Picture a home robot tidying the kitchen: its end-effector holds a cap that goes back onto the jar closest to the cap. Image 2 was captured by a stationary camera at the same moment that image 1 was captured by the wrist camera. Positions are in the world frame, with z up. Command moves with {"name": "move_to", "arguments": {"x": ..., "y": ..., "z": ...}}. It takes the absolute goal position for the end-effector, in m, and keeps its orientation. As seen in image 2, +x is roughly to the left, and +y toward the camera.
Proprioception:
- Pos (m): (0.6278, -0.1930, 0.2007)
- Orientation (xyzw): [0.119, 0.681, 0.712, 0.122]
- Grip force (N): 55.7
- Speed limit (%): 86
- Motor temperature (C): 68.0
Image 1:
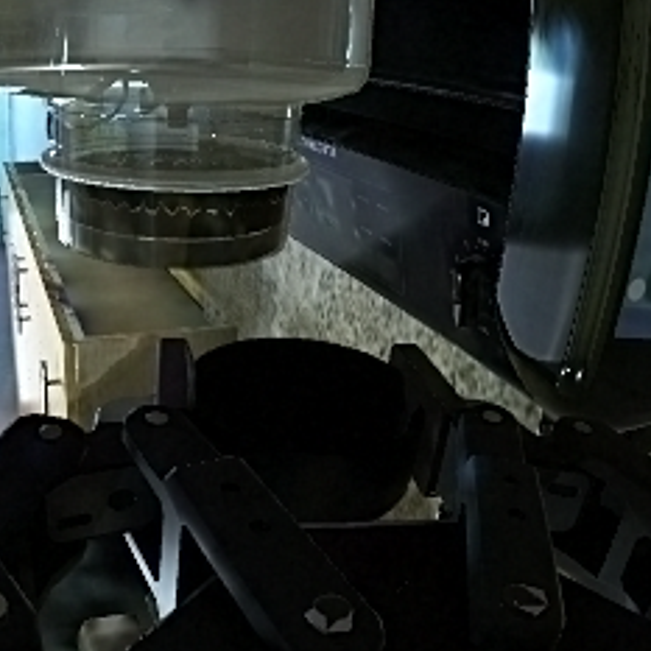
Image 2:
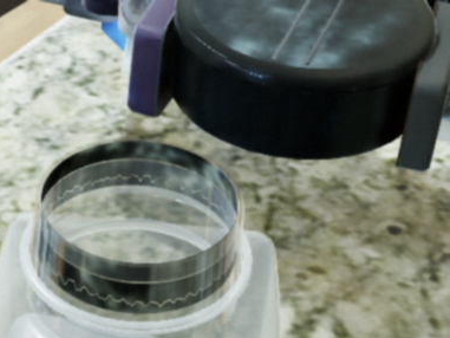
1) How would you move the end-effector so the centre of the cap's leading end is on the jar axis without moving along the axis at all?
{"name": "move_to", "arguments": {"x": 0.6600, "y": -0.1927, "z": 0.2007}}
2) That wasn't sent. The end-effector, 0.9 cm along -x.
{"name": "move_to", "arguments": {"x": 0.6188, "y": -0.1930, "z": 0.2007}}
